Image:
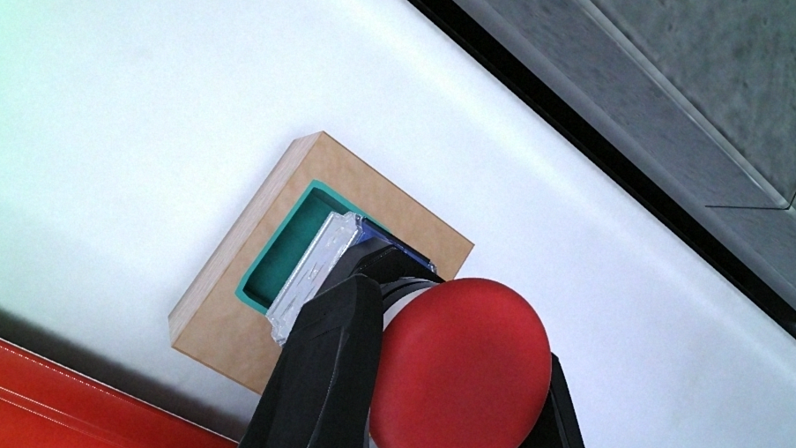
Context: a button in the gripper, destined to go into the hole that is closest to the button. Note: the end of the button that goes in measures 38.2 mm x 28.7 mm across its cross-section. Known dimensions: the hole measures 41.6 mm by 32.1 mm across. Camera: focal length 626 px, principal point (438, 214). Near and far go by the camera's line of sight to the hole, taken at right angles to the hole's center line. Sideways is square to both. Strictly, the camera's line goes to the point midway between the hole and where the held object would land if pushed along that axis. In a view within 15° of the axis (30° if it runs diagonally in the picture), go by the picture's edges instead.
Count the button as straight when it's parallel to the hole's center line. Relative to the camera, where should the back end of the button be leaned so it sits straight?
Toward the camera
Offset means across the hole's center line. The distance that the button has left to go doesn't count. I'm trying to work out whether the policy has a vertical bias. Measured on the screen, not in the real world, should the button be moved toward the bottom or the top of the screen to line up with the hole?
Top
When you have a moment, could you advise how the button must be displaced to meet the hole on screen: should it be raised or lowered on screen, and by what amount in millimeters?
Raised, 3.0 mm
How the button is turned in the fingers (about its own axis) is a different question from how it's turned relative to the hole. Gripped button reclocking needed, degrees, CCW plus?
+6.3°
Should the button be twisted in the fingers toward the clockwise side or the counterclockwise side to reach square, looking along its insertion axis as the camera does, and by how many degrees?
the counterclockwise side, 6.3 degrees
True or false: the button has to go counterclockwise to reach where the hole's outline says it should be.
False.
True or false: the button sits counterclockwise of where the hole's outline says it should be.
True.
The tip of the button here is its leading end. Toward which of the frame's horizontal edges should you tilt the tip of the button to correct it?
Toward the bottom edge
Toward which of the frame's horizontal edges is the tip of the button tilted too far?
Toward the top edge
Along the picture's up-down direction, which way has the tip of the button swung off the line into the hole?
Upward
